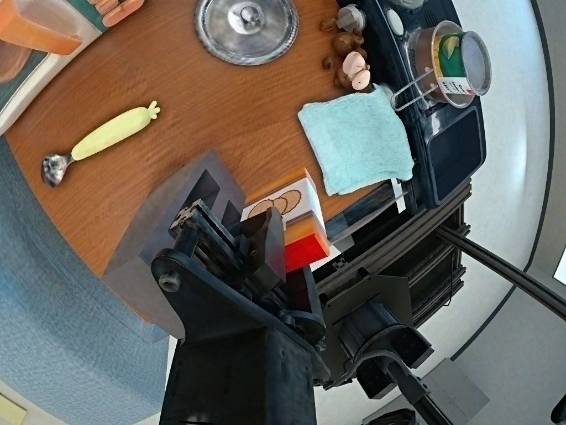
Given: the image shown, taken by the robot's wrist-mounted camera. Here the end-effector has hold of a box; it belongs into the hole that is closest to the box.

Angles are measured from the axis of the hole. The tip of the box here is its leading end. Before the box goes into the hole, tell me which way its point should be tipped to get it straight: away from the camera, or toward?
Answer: Toward

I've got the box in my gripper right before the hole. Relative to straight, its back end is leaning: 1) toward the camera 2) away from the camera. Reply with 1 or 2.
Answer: 1

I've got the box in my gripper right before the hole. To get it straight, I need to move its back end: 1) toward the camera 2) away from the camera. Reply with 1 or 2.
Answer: 2

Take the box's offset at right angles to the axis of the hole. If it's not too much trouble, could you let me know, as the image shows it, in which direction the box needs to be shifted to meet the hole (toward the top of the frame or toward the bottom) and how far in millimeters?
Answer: Toward the top of the frame, 3.3 mm

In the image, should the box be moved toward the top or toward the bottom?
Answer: Top

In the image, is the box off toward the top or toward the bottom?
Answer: Bottom

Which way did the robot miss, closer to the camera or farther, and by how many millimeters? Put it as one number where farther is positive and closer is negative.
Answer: +4.8 mm

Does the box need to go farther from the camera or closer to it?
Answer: Closer to the camera, by 4.8 mm.

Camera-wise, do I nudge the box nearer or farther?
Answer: nearer
